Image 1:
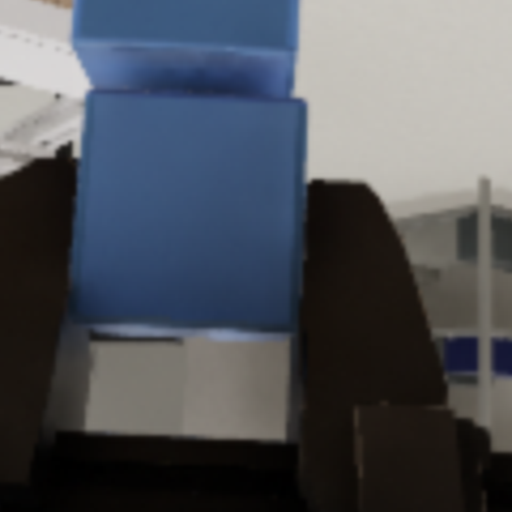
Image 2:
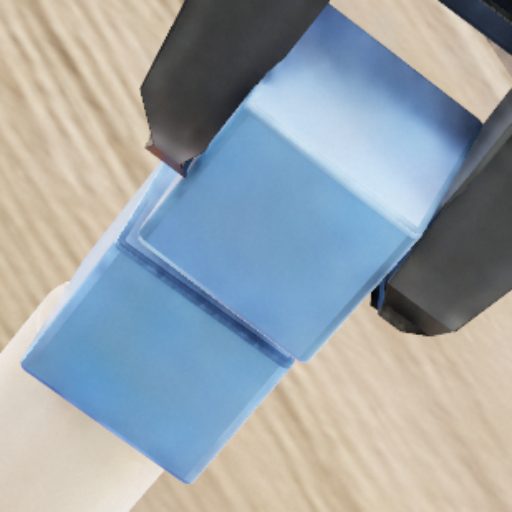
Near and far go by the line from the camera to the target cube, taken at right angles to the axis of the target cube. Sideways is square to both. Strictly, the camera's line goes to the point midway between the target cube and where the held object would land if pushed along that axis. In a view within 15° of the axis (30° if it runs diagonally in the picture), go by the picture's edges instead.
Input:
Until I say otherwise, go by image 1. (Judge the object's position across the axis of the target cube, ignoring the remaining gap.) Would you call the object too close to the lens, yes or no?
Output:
No

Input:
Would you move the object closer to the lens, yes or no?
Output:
Yes

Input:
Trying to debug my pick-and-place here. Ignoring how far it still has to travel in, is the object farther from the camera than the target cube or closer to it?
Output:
Farther

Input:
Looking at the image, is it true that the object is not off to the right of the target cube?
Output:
No

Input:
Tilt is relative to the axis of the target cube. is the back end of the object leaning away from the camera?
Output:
yes

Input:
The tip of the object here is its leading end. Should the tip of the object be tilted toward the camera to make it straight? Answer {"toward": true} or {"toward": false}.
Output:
{"toward": false}
